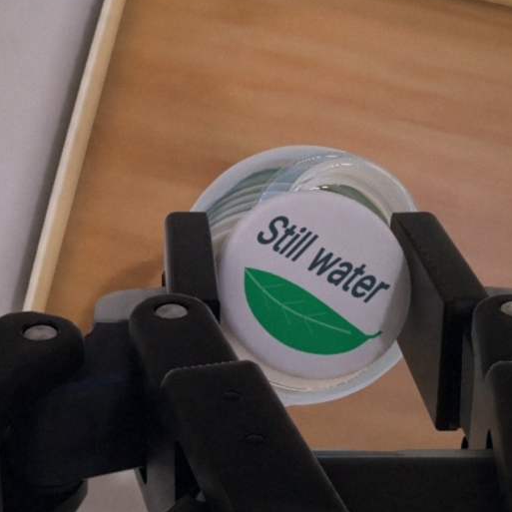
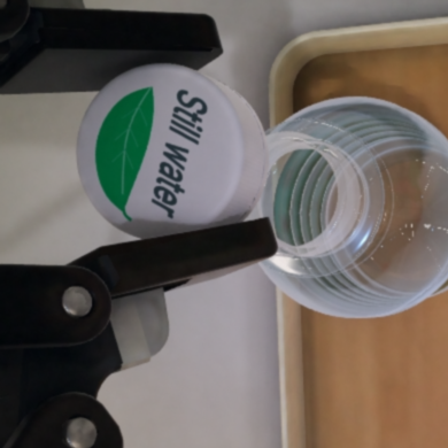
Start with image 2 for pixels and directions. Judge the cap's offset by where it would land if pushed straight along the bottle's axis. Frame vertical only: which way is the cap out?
Toward the top
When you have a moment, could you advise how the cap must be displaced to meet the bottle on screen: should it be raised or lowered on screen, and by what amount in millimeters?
Lowered, 2 mm
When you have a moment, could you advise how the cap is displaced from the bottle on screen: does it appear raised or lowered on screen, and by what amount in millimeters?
Raised, 2 mm
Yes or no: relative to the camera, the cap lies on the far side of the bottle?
Yes
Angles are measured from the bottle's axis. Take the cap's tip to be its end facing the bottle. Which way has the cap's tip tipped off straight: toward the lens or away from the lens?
Away from the lens, by 3°.
